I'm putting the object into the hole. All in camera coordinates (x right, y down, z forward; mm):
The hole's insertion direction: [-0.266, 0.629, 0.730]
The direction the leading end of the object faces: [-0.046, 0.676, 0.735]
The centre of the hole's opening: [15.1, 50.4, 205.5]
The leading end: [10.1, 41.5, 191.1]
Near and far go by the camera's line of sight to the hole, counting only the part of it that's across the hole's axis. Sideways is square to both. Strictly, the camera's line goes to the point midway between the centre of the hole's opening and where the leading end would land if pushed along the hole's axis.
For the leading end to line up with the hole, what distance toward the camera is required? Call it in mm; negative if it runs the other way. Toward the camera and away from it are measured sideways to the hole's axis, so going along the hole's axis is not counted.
-7
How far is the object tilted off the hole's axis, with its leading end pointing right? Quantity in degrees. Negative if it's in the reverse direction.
12
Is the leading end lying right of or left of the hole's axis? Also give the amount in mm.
6 mm left
